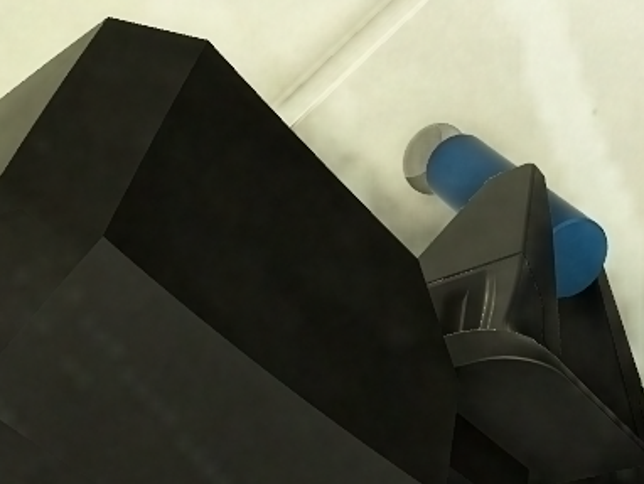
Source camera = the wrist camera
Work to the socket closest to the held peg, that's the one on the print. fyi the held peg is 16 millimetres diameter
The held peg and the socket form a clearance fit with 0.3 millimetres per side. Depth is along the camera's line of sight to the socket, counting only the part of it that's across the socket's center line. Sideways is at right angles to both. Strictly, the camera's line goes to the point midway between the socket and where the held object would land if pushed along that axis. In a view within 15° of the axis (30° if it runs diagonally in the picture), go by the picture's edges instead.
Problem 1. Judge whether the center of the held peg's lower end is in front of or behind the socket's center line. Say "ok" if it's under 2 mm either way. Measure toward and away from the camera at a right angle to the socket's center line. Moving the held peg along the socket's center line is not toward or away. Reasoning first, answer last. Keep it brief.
Leading end at (457, 167), socket at (437, 159)
Gap along the axis ≈ 4.5 mm
Pushed straight in, it lands at (448, 161)
Its miss has a component of 10.9 px away from the viewer
Scale that way ≈ 3.69 px/mm
Offset = 10.9 / 3.69 = 3.0 mm
Answer: behind

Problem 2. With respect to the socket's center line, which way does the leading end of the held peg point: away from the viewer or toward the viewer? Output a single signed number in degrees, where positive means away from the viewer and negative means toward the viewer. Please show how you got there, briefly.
Leading end at (457, 167)
30 mm back along its center line: (521, 219)
If it were straight, that would be at (530, 209)
The difference has a component of 2.4 px toward the viewer
At about 3.94 px/mm, that's 2.4 / 3.94 = 0.6 mm
Its back end leans asin(0.6 / 30) = 1° that way, so its leading end points away from the viewer
Answer: +1

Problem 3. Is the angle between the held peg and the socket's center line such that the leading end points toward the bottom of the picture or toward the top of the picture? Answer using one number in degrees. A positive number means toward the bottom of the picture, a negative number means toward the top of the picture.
-5

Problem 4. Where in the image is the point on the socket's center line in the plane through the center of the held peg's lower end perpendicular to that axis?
(446, 165)
